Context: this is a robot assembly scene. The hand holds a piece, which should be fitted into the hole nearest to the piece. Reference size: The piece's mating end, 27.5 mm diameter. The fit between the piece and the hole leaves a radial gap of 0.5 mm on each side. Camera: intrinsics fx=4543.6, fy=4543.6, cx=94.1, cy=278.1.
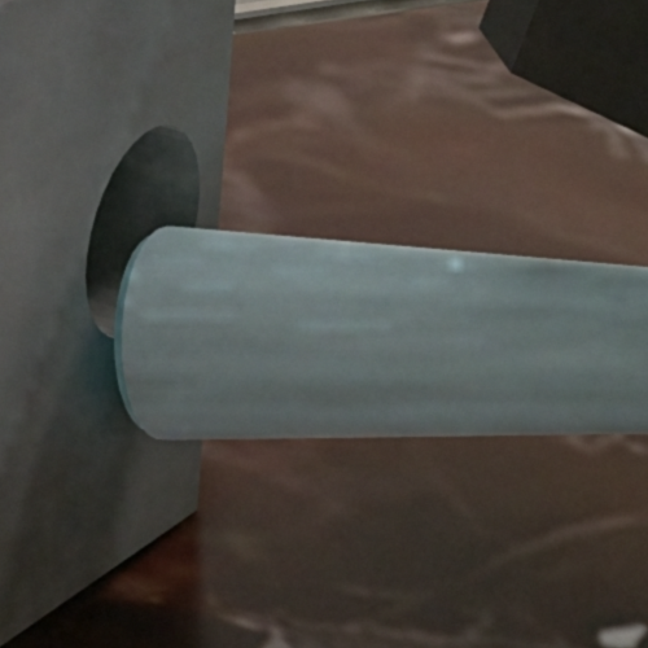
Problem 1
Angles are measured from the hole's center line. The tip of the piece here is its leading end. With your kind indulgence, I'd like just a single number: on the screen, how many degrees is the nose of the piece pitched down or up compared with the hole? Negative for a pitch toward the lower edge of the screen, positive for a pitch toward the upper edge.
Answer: -13.4°

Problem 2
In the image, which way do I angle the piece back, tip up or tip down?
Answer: Tip up

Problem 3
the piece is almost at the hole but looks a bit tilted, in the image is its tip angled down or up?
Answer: its tip is angled down.

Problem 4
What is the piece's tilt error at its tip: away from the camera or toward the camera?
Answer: The tip is off by 2.3° toward the camera.

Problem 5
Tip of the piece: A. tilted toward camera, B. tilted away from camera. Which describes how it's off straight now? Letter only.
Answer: A

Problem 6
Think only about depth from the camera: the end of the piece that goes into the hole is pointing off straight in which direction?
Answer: Toward the camera

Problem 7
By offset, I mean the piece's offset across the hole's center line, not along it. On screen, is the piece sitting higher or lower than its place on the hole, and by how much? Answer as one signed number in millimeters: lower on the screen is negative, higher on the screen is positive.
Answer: -12.5 mm

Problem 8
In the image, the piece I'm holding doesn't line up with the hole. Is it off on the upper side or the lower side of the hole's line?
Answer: lower
